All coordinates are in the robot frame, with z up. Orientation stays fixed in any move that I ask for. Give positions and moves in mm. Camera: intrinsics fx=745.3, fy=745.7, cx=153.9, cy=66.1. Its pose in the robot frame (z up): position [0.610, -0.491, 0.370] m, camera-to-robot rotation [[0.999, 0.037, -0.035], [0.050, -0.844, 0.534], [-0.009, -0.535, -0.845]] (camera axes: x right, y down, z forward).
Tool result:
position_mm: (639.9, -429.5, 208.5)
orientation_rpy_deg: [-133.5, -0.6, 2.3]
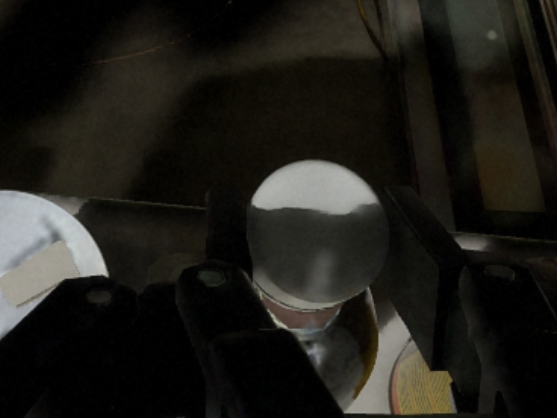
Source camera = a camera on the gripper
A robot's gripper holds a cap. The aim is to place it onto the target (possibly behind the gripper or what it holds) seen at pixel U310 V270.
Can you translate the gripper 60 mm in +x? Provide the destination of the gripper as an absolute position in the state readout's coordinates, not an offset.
(699.9, -429.5, 208.5)
